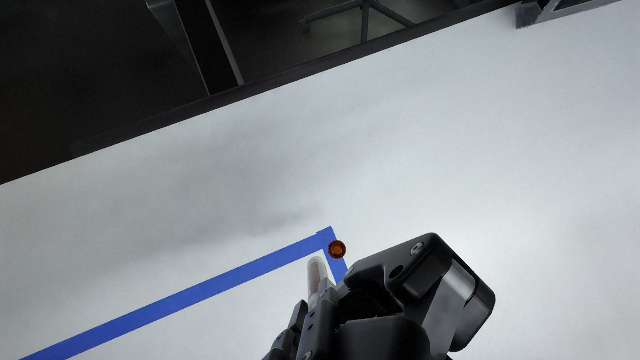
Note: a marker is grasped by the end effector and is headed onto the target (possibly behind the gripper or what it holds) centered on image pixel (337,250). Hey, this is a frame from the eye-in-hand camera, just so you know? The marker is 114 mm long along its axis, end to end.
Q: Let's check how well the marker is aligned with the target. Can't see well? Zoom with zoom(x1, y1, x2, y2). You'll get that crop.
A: zoom(270, 210, 370, 310)
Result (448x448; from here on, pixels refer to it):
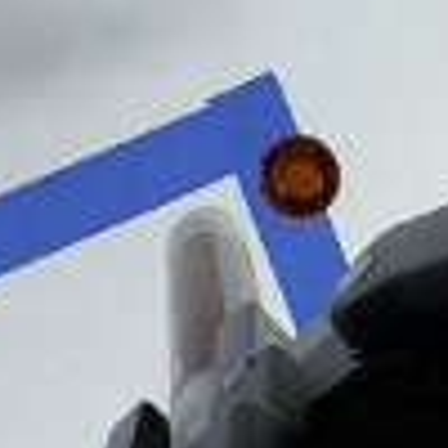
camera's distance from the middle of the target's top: 26.5 cm
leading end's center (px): [207, 247]
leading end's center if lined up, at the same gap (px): [306, 183]
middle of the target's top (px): [302, 179]

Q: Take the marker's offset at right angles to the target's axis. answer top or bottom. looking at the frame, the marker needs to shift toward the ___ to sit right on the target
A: top

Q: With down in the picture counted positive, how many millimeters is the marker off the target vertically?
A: 13.2 mm
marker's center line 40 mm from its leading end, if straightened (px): [215, 285]
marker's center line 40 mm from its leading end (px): [216, 316]
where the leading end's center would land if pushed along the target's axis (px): [205, 241]
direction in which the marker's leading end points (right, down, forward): [-0.06, 0.02, 1.00]

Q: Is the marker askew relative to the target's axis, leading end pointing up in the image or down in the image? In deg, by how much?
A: up, 8°

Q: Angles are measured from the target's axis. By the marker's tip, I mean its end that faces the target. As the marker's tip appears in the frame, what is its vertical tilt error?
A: Tip tilted up
